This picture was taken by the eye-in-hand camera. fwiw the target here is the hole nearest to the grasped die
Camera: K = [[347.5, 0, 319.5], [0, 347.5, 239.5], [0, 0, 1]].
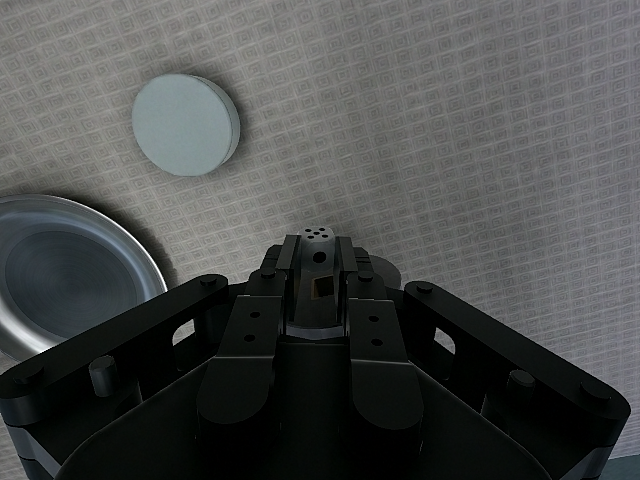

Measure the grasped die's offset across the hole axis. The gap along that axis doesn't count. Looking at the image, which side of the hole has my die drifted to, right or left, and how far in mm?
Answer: Left, 5.3 mm
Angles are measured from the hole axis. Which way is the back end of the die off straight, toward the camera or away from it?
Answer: Toward the camera, by 8°.
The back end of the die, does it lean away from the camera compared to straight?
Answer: No
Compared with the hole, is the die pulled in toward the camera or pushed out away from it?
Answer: Pushed out
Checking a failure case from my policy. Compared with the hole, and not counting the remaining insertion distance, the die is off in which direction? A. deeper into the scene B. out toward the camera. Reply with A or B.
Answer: A
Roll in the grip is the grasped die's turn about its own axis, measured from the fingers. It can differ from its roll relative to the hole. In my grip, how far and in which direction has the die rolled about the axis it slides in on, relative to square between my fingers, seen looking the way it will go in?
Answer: 13° counterclockwise
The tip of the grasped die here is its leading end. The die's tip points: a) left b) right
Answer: a
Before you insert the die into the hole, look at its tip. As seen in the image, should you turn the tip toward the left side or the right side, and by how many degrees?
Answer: The right side, 14 degrees
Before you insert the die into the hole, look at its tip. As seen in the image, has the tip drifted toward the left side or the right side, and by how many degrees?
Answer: The left side, 14 degrees
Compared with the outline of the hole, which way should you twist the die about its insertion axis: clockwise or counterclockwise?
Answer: Twist it clockwise.
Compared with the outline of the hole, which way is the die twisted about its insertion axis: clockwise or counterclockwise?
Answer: It's twisted counterclockwise.
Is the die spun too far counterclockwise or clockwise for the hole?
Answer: Counterclockwise
